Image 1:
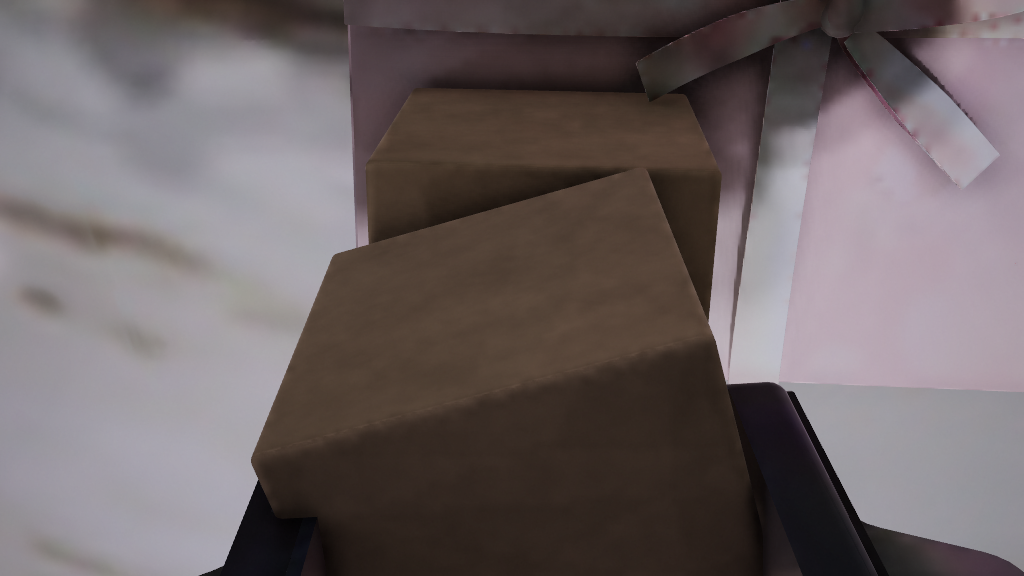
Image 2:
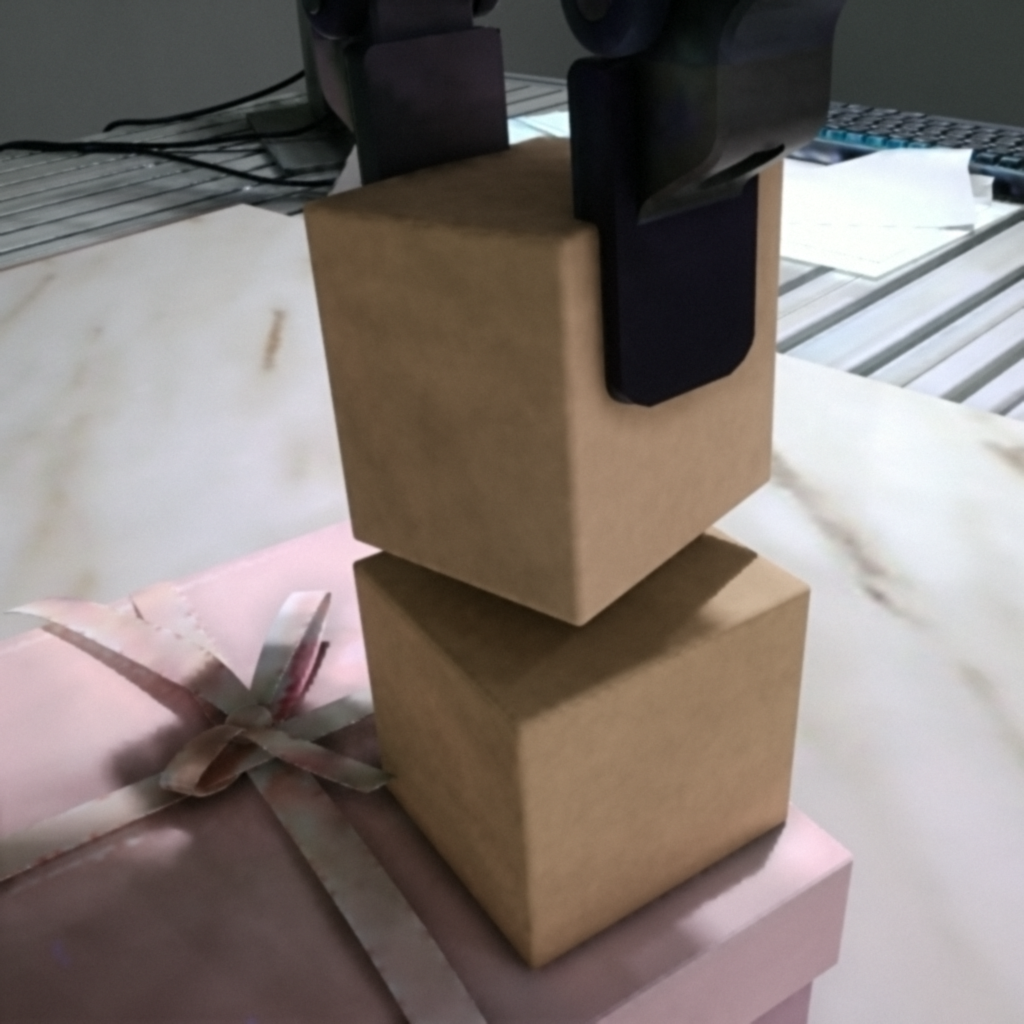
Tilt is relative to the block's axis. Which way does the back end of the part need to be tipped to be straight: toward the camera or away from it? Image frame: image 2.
The back end needs to be tipped toward the camera.
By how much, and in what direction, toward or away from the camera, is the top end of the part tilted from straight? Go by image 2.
3.0° away from the camera
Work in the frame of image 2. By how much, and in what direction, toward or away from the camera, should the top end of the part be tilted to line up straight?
3.0° toward the camera
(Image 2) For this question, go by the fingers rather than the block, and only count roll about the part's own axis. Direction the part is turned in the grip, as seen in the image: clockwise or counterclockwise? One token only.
counterclockwise
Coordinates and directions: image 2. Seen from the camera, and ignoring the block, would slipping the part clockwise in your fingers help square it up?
Yes
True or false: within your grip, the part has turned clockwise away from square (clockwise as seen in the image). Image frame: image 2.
False
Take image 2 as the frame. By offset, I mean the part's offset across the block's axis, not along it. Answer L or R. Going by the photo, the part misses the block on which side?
L
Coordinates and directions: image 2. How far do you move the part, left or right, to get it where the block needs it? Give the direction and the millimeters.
0.8 mm right
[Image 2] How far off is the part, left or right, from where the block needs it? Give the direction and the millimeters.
0.8 mm left
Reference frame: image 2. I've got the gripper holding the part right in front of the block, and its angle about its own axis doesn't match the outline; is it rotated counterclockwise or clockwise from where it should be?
It's rotated 17.3° counterclockwise from where it should be.
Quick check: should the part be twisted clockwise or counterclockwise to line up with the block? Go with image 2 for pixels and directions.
clockwise
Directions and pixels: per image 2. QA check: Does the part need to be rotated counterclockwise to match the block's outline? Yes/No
No
